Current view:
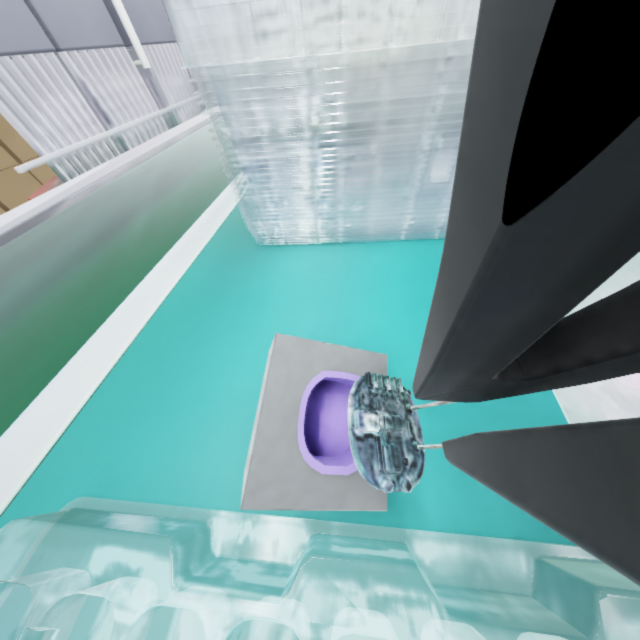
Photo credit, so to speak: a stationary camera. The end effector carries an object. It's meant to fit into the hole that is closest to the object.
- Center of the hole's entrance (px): (338, 418)
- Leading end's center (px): (385, 425)
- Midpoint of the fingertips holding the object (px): (457, 421)
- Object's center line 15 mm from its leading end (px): (440, 417)
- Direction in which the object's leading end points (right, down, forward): [-0.43, 0.48, 0.76]
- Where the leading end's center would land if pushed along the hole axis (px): (339, 415)
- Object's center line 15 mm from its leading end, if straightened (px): (434, 435)

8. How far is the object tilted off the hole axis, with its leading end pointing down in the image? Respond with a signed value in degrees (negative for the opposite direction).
13

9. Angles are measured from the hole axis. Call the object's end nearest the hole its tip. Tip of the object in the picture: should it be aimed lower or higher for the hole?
higher

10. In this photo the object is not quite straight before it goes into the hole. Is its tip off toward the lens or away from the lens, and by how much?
Toward the lens, 7°
